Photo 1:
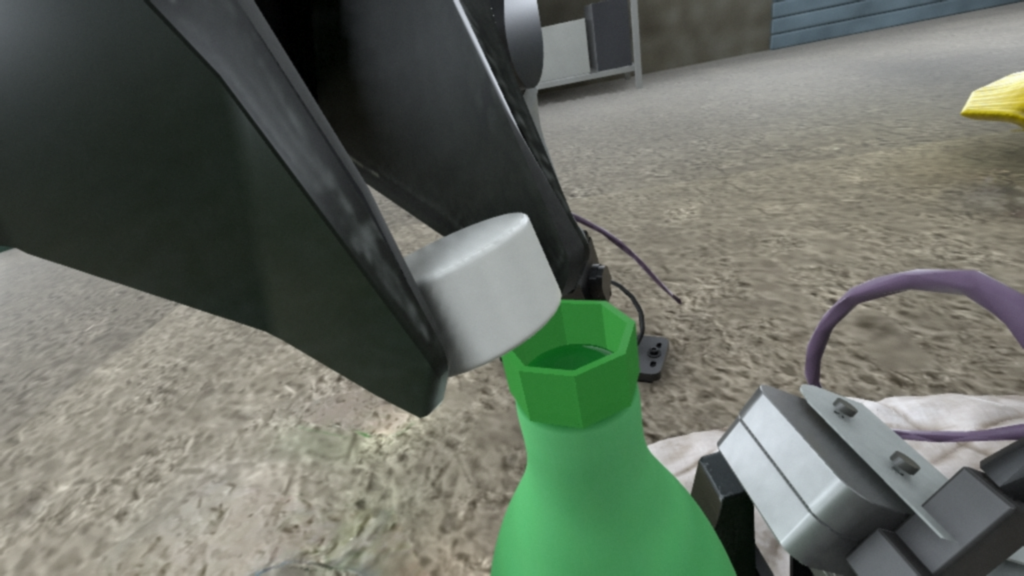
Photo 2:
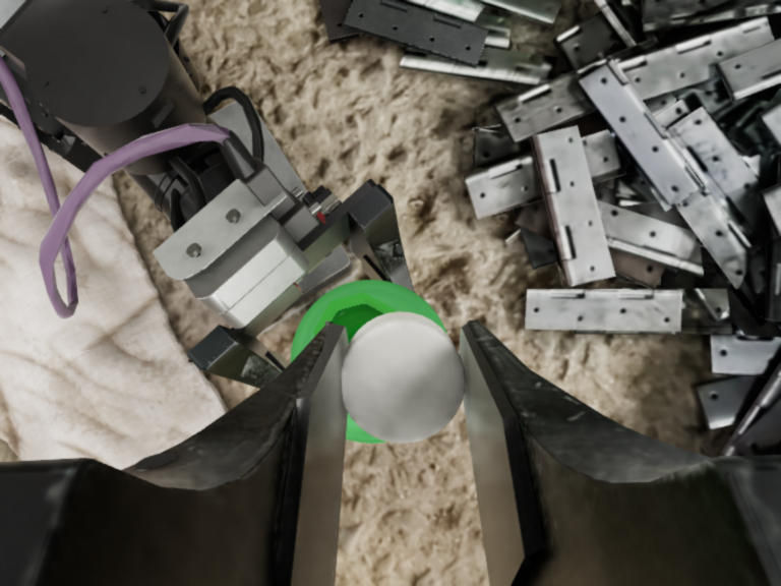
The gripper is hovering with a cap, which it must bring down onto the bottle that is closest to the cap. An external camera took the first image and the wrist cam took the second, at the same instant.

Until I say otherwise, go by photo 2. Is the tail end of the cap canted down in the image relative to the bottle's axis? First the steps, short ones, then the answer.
Lower end at x=400, y=368
10 mm back along its center line: x=401, y=377
If it were straight, that would be at x=401, y=366
The difference has a component of 11.4 px down in the image
At about 4.14 px/mm, that's 11.4 / 4.14 = 2.8 mm
Its tail end leans asin(2.8 / 10) = 16° that way, so its lower end points up in the image
Final answer: Yes
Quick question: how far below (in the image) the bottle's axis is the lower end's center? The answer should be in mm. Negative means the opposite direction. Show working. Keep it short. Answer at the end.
Lower end at x=400, y=368, bottle at x=358, y=336
Gap along the axis ≈ 5.9 mm
Pushed straight on, it lands at x=400, y=369
Its miss has a component of 32.8 px down in the image
Scale that way ≈ 3.68 px/mm
Offset = 32.8 / 3.68 = 8.9 mm
Final answer: +8.9
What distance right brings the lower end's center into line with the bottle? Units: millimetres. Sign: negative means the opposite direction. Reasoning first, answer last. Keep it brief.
Lower end at x=400, y=368, bottle at x=358, y=336
Gap along the axis ≈ 5.9 mm
Pushed straight on, it lands at x=400, y=369
Its miss has a component of 42.6 px right
Scale that way ≈ 3.67 px/mm
Offset = 42.6 / 3.67 = 11.6 mm
Final answer: -11.6
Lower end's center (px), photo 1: x=480, y=329
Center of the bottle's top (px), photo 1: x=566, y=332
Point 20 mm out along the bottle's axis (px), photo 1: x=549, y=229
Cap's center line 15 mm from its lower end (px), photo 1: x=441, y=250
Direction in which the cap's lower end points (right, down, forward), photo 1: [0.40, 0.87, 0.28]
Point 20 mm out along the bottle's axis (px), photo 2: x=352, y=327
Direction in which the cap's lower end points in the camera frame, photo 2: [-0.01, -0.10, 0.99]
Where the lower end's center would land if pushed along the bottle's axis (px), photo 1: x=488, y=357
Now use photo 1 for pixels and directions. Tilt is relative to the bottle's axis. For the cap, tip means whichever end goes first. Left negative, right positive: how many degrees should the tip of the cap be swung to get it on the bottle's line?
-12°
